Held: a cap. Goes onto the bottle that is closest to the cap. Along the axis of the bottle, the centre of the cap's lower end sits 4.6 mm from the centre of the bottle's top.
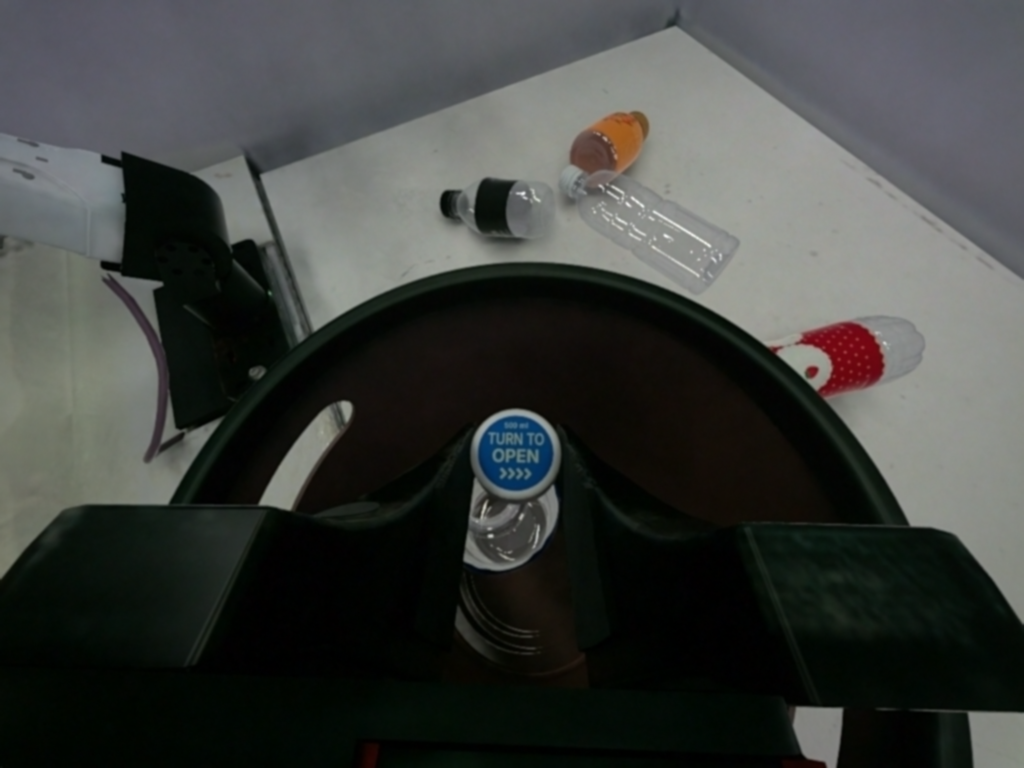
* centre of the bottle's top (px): (483, 487)
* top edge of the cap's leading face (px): (516, 418)
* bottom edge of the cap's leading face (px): (516, 504)
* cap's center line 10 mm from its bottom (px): (515, 454)
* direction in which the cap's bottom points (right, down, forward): [0.03, 0.36, 0.93]
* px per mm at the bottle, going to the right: 2.7
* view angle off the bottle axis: 11 degrees
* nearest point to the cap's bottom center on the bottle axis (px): (482, 485)
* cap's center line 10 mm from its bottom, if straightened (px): (515, 453)
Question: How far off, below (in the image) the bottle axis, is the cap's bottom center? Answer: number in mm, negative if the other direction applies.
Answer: -8.9
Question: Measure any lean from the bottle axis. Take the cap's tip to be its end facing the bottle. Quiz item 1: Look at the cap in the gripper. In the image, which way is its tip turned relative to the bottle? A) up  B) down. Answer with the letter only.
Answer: A
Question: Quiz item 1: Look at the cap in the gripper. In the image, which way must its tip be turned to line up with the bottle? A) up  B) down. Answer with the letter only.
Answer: B
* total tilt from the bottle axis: 3 degrees
